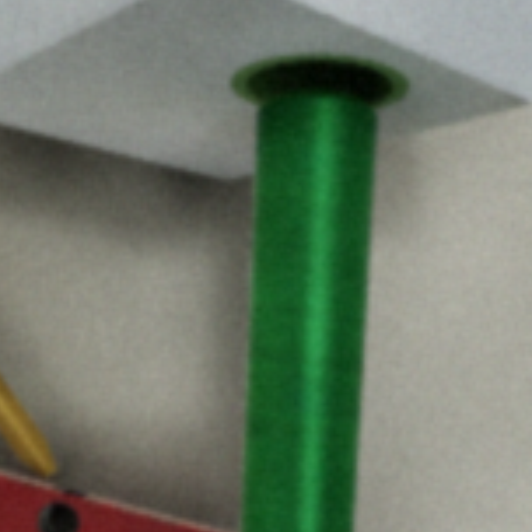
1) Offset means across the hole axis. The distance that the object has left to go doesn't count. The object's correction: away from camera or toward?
Toward the camera.
